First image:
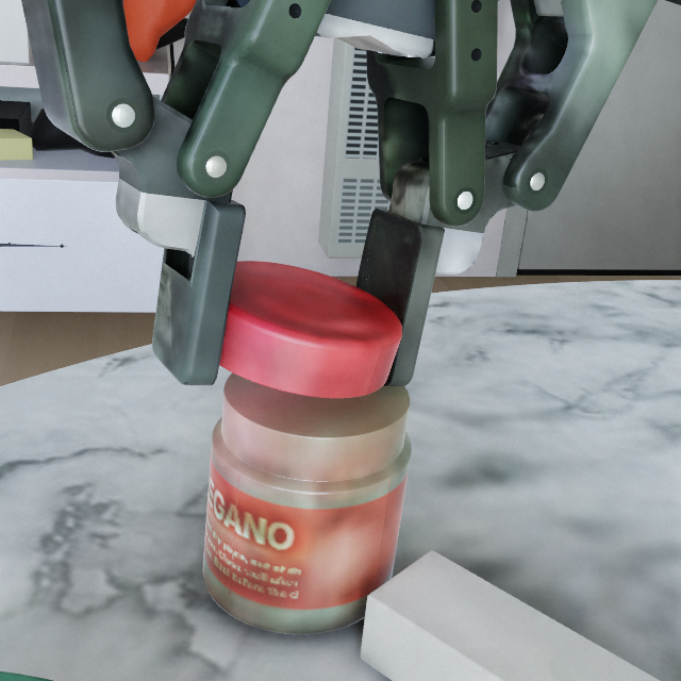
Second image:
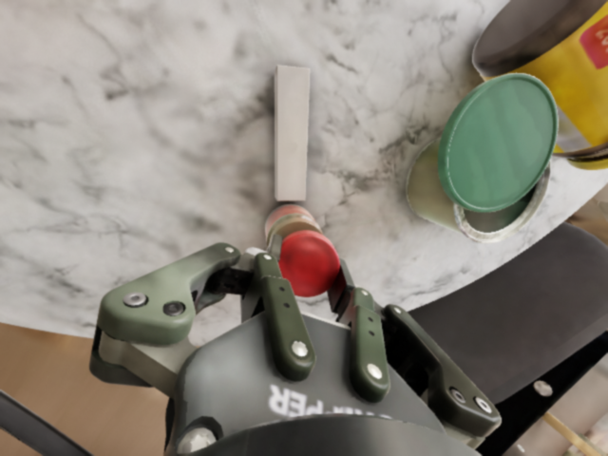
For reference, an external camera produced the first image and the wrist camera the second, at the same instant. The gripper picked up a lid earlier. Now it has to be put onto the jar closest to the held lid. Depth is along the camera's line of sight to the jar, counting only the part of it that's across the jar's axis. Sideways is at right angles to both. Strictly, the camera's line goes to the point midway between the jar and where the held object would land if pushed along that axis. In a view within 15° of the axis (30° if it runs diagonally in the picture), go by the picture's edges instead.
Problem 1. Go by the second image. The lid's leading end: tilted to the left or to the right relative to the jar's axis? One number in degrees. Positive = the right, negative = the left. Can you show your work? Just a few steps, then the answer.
Leading end at (306, 260)
10 mm back along its center line: (307, 265)
If it were straight, that would be at (309, 267)
The difference has a component of 1.3 px to the left
At about 1.52 px/mm, that's 1.3 / 1.52 = 0.9 mm
Its rear end leans asin(0.9 / 10) = 5° that way, so its leading end points to the right
So: 5
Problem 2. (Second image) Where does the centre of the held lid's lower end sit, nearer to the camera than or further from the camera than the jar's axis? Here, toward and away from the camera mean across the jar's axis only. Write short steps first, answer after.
The second image: leading end at (306, 260), jar at (298, 248)
The first image: leading end at (289, 349), jar at (317, 389)
Let g be the gap along the axis, d the offset away from the second image's camera, and s the offset to the right in the second image
s ≈ 1.1 mm
In the second image it looks 10.0 mm out along the axis: 0.44 g + 0.9 d - 0.01 s = 10.0
In the first image it looks 8.3 mm out along the axis: 0.89 g + 0.12 d - 0.44 s = 8.3
Solving: g = 9.0 mm, d = 6.7 mm
So: further
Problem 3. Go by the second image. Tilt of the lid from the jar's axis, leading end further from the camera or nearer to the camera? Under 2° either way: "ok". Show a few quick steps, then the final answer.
If it were straight, the lid would be seen about 29° from end-on
It's seen about 20° from end-on
Its rear end leans 29 - 20 = 9° nearer to the camera, so its leading end points further from the camera
So: further
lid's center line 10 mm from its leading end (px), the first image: (301, 308)
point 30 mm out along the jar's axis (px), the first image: (327, 262)
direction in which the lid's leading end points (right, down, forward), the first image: [-0.27, 0.89, 0.37]
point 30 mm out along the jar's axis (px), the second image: (308, 268)
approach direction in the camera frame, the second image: [-0.21, -0.31, 0.93]
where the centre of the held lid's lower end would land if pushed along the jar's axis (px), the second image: (303, 255)
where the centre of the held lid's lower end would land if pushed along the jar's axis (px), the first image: (287, 385)
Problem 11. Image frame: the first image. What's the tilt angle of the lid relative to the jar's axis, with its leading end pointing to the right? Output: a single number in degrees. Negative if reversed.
-11
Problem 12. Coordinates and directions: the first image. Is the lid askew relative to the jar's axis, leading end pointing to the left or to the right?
left
